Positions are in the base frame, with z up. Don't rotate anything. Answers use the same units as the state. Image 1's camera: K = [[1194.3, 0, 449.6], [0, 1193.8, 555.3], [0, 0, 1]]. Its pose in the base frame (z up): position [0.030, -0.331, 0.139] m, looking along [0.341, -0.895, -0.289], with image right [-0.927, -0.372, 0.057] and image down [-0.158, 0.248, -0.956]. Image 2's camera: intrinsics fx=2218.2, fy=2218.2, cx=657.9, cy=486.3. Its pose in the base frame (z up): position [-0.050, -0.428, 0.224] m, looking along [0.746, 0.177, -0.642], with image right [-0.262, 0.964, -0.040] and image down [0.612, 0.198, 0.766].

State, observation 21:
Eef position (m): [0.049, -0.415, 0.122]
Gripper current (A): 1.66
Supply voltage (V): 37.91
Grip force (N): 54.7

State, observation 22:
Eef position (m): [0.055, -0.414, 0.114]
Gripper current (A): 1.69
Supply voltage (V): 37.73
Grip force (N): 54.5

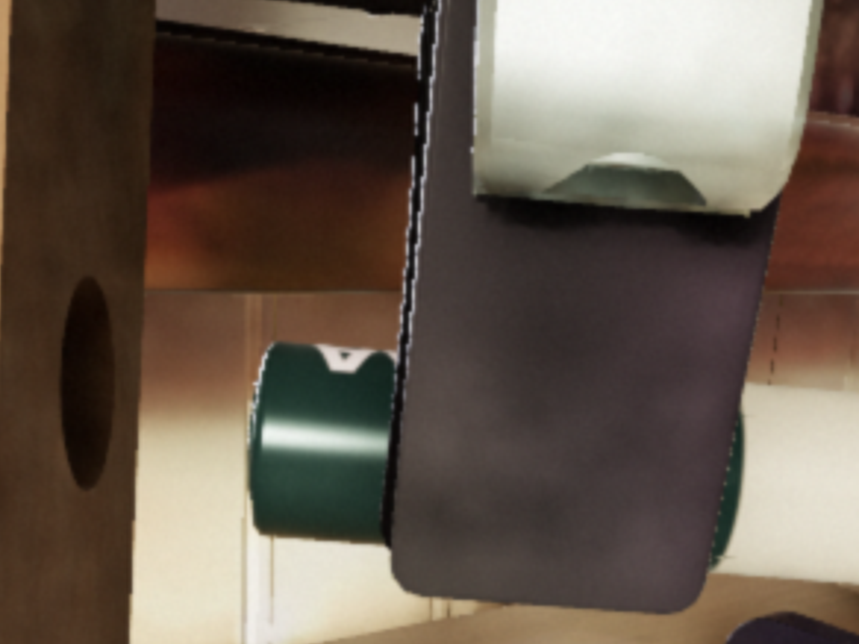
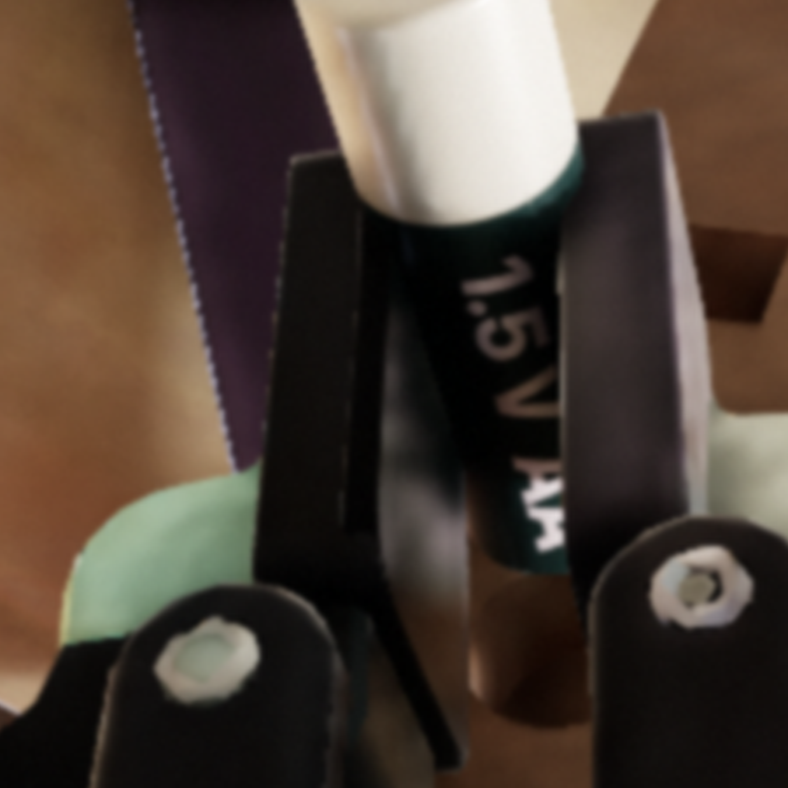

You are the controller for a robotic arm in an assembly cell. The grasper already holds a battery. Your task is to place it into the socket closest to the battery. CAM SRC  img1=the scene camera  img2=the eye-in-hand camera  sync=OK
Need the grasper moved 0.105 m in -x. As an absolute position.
[-0.050, -0.414, 0.114]
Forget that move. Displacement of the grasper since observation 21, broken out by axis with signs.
[0.006, 0.001, -0.008]
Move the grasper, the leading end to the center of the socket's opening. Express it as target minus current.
[0.012, 0.003, 0.003]
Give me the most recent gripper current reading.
1.69 A
